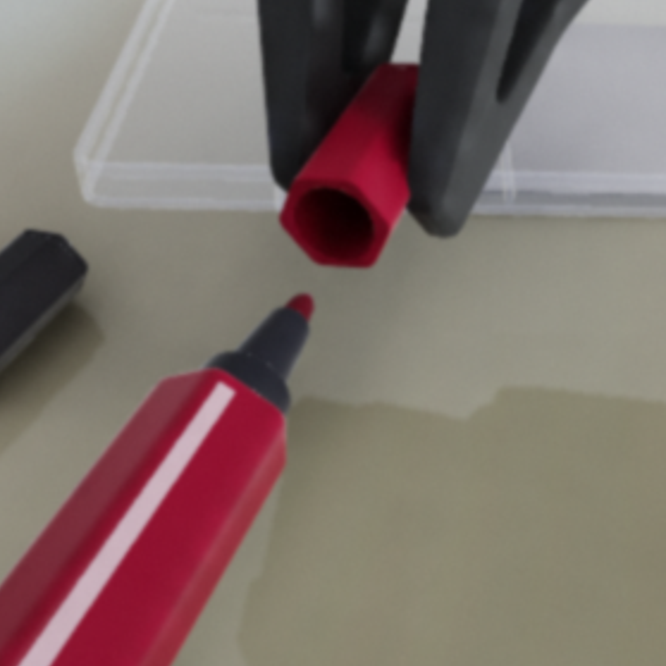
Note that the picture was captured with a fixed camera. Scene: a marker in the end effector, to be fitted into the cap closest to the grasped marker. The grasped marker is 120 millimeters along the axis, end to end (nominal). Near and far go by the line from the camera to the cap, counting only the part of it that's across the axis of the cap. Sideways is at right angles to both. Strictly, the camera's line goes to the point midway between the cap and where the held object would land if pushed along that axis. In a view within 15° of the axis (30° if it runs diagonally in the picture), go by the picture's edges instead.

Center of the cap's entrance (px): [333, 225]
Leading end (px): [309, 295]
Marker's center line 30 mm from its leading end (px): [143, 543]
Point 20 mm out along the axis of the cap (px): [251, 353]
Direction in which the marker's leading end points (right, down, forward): [0.21, -0.60, 0.77]

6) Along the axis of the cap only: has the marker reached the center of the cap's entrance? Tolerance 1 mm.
No
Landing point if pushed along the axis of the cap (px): [360, 211]

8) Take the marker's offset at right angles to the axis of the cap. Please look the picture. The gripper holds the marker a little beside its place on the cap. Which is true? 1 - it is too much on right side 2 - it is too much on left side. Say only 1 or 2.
1

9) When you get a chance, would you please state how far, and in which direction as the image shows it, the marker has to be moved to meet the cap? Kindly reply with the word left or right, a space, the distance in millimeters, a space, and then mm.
left 1 mm

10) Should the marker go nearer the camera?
No

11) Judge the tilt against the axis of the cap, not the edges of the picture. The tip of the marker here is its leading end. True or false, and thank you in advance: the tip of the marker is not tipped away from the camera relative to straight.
False

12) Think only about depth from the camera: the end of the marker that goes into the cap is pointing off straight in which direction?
Away from the camera
